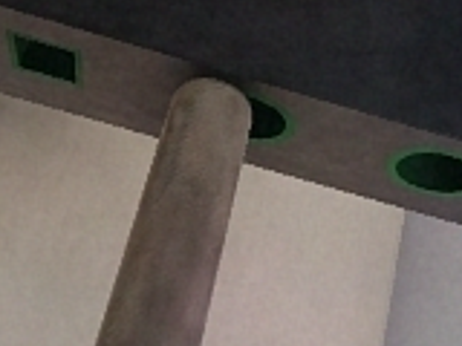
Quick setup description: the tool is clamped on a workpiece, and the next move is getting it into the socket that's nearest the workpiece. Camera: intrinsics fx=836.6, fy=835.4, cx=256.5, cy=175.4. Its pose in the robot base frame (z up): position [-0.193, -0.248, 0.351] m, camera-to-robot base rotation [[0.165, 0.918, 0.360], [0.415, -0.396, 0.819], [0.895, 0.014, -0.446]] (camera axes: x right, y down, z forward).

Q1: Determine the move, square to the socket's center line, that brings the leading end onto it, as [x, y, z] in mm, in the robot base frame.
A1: [6.0, 4.8, 2.2]
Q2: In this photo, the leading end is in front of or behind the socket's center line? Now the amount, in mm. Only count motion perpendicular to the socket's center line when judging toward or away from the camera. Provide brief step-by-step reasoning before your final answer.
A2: Leading end at (214, 101), socket at (244, 117)
Gap along the axis ≈ 1.3 mm
Pushed straight in, it lands at (216, 95)
Its miss has a component of 14.0 px toward the viewer
Scale that way ≈ 2.68 px/mm
Offset = 14.0 / 2.68 = 5.2 mm
Final answer: In front, 5.2 mm
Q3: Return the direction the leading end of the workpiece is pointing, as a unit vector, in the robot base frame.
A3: [-0.45, 0.88, -0.15]
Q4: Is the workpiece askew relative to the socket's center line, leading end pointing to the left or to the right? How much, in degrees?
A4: Left, 1°
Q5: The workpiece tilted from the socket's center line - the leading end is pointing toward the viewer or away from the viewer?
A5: Away
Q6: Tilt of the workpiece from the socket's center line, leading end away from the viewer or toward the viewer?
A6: Away
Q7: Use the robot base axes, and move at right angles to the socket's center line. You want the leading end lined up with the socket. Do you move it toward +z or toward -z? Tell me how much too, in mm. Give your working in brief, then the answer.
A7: Move to the right ≈ 6.0 mm, along [0.42, 0.34, 0.84]
Move away from the viewer ≈ 5.2 mm, along [0.66, 0.52, -0.54]
z: 6.0 × 0.84 + 5.2 × -0.54 = 2.2 mm
Final answer: +z, 2.2 mm
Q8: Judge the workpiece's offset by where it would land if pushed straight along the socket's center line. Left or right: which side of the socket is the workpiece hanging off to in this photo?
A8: left
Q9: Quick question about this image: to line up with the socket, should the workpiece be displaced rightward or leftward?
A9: It should be displaced rightward.
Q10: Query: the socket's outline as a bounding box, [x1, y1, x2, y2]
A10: [204, 94, 286, 138]
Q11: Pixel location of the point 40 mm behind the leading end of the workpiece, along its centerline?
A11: (161, 295)
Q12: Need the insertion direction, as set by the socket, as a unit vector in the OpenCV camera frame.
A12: [0.22, -0.88, 0.42]
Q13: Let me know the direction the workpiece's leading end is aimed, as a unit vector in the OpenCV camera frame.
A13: [0.16, -0.77, 0.62]
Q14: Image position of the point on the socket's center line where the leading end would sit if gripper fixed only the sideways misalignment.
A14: (243, 123)
